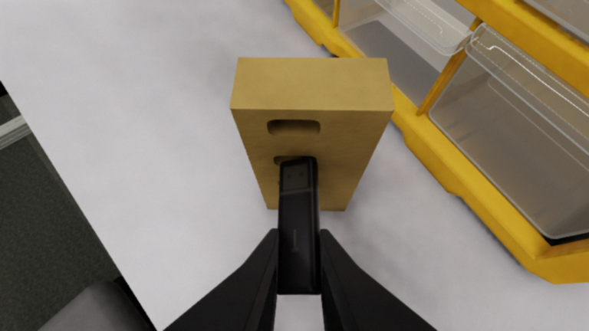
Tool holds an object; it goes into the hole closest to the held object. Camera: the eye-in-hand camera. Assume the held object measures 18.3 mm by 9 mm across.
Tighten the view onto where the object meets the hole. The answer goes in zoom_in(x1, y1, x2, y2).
zoom_in(170, 120, 380, 330)
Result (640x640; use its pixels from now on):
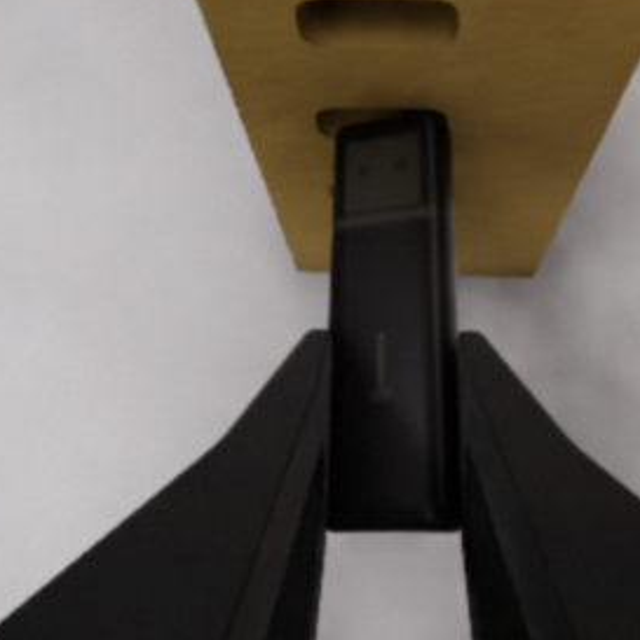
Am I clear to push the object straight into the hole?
Not yet. Turn the object 20° clockwise, as seen from its back end. Move the object 1.7 mm left. Then guide it straight in.
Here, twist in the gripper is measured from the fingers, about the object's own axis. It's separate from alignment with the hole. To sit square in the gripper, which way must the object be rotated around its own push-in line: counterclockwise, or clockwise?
It must be rotated clockwise, by 21 degrees.
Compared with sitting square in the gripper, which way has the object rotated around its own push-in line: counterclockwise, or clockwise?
It has rotated counterclockwise, by 21 degrees.
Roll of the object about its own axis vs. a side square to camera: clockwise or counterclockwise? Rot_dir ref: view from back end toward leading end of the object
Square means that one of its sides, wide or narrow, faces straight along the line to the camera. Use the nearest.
counterclockwise
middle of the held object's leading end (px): (392, 127)
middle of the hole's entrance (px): (381, 125)
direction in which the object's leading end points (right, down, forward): [0.01, -0.89, 0.46]
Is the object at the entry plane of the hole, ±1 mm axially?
yes
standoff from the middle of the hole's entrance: 0.5 mm
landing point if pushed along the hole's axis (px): (392, 124)
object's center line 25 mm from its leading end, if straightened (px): (387, 279)
